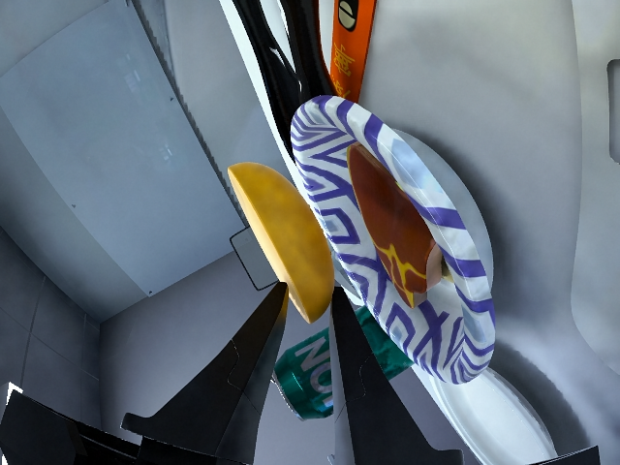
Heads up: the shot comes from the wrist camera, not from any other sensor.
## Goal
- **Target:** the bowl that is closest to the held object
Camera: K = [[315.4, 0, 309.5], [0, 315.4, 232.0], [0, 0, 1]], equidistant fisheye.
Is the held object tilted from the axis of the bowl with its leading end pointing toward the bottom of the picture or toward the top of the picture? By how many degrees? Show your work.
Leading end at (313, 223)
20 mm back along its center line: (271, 245)
If it were straight, that would be at (271, 246)
The difference has a component of 0.4 px toward the top of the picture
At about 2.41 px/mm, that's 0.4 / 2.41 = 0.2 mm
Its back end leans asin(0.2 / 20) = 1° that way, so its leading end points toward the bottom of the picture
Answer: Down, 1°
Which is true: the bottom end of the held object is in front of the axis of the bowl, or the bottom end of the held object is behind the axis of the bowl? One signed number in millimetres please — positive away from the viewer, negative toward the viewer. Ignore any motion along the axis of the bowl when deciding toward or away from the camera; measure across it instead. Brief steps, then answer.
Leading end at (313, 223), bowl at (369, 254)
Gap along the axis ≈ 18.5 mm
Pushed straight in, it lands at (350, 203)
Its miss has a component of 8.2 px toward the viewer
Scale that way ≈ 0.63 px/mm
Offset = 8.2 / 0.63 = 13.0 mm
Answer: -13.0
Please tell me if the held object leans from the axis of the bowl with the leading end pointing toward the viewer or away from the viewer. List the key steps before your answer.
If it were straight, the held object would be seen about 80° from end-on
It's seen about 77° from end-on
Its back end leans 80 - 77 = 3° toward the viewer, so its leading end points away from the viewer
Answer: Away
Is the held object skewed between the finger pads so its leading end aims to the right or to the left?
Right
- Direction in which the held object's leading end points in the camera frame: [0.86, -0.46, 0.21]
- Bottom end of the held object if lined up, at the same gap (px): (336, 274)
